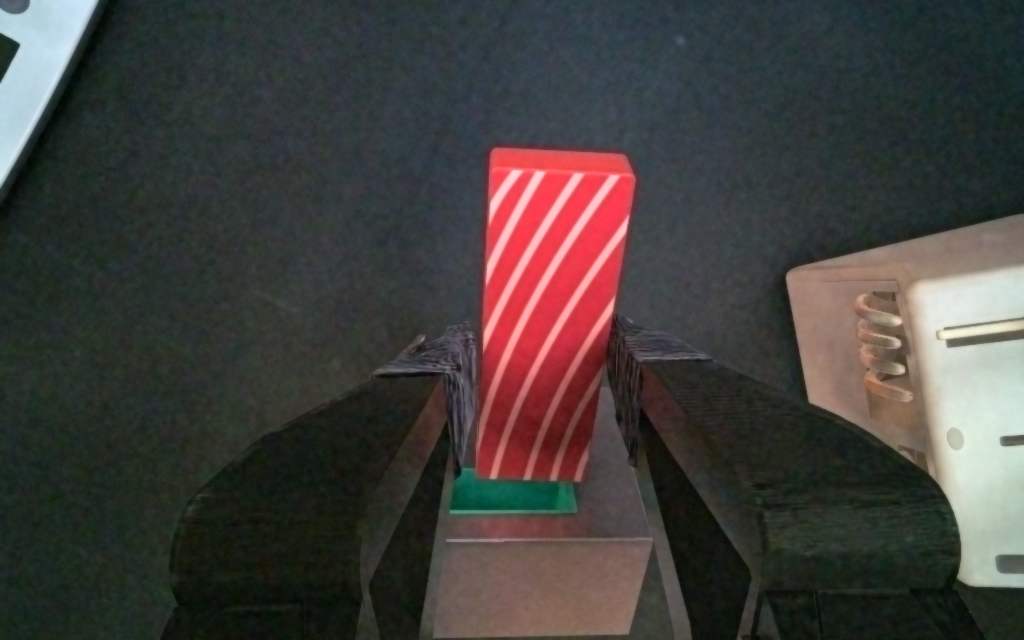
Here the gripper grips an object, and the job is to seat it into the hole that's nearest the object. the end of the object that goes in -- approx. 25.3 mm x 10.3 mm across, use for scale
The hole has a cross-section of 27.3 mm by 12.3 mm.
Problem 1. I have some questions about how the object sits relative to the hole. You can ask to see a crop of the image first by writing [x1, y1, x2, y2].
[180, 40, 780, 640]
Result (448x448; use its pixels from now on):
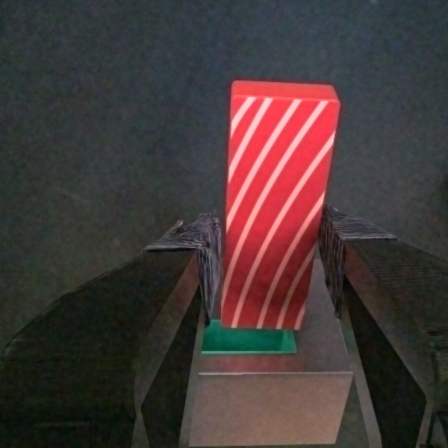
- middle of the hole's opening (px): (244, 335)
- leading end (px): (260, 317)
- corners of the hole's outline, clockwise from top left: (201, 321), (285, 321), (289, 350), (201, 351)
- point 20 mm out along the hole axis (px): (248, 288)
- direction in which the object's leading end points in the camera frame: [-0.06, 0.83, 0.56]
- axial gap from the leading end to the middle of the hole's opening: 5.0 mm
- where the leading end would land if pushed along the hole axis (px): (259, 328)
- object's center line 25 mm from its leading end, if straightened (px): (267, 255)
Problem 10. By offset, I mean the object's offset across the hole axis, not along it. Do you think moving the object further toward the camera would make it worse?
No
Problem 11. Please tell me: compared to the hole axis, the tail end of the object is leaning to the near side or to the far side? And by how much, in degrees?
0°
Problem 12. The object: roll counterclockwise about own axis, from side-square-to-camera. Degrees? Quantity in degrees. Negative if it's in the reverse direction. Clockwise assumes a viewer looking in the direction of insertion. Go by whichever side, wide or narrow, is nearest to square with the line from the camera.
7
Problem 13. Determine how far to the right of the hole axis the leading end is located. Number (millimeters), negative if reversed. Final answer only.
4.5
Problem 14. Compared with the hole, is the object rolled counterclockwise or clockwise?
clockwise
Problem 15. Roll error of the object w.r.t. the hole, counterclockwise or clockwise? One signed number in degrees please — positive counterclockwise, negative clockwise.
-2
